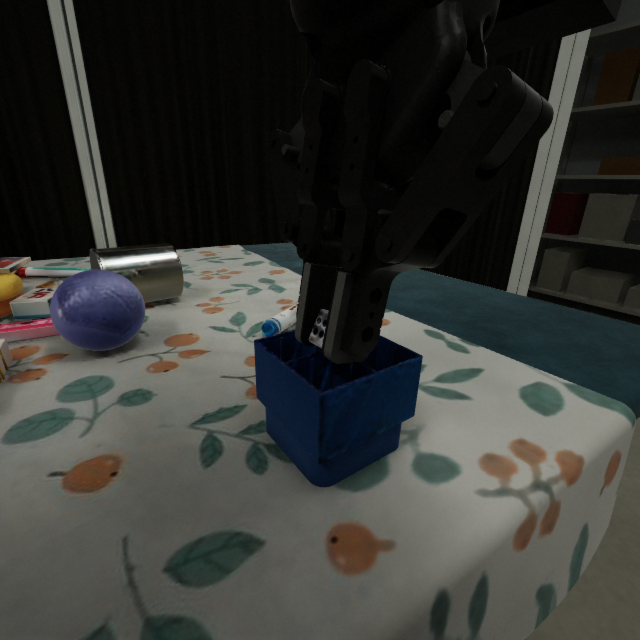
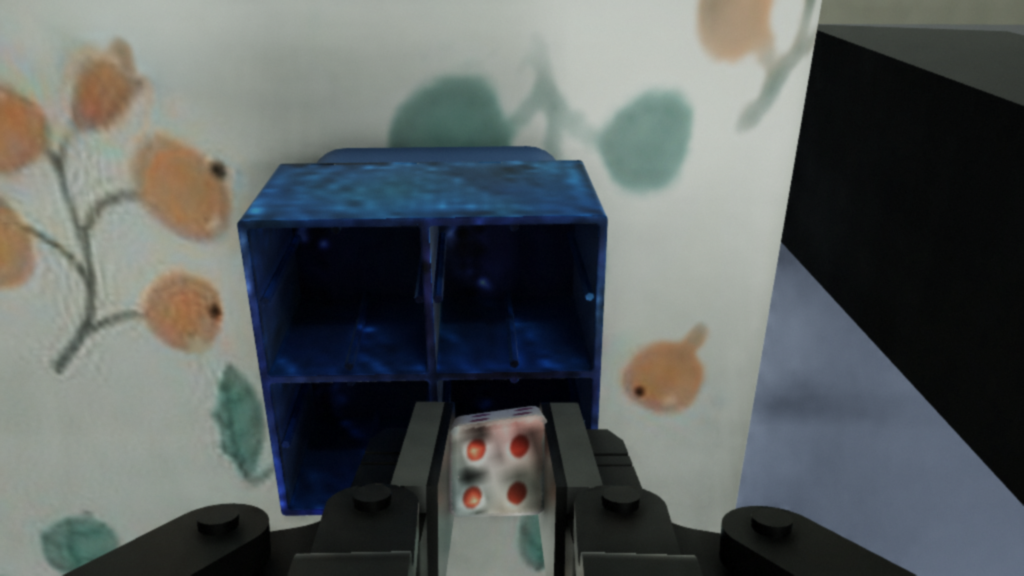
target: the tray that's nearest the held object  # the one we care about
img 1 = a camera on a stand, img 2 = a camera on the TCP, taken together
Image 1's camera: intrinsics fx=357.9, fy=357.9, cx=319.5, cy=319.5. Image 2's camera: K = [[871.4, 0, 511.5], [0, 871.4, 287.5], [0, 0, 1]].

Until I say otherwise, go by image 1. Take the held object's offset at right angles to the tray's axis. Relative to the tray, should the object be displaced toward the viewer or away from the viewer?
Toward the viewer

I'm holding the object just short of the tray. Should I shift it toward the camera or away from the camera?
I should shift it toward the camera.

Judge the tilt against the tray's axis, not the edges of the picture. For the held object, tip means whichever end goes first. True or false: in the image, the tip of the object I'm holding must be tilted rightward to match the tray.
True

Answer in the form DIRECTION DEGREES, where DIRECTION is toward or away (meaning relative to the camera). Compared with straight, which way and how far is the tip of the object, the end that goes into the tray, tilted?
toward 18

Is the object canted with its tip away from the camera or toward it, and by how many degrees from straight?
Tip toward the camera, 18°
